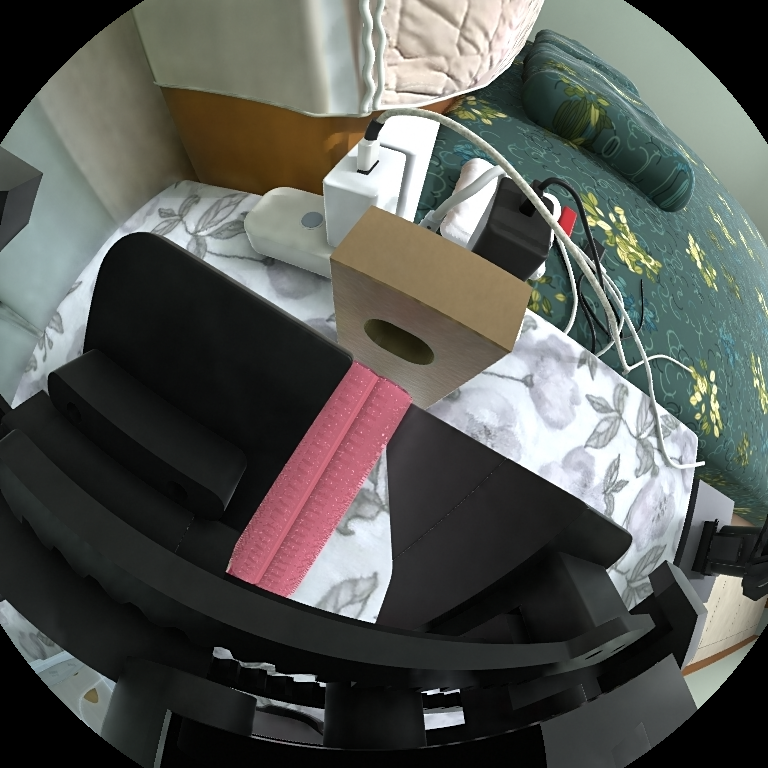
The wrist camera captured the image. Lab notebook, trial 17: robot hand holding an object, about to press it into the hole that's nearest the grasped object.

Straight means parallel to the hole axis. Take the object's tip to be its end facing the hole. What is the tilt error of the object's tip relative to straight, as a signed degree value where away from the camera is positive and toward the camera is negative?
-8°
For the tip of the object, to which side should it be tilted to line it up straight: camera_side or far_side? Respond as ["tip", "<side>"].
["tip", "far_side"]
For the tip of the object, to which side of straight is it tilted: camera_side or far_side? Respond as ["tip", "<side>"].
["tip", "camera_side"]
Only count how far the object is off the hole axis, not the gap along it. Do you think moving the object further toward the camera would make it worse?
Yes
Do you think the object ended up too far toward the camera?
Yes
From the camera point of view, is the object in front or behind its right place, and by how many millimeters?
In front, 8.5 mm
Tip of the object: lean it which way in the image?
Left
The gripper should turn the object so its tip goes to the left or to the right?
So the tip goes to the left.
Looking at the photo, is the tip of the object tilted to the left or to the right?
To the right.
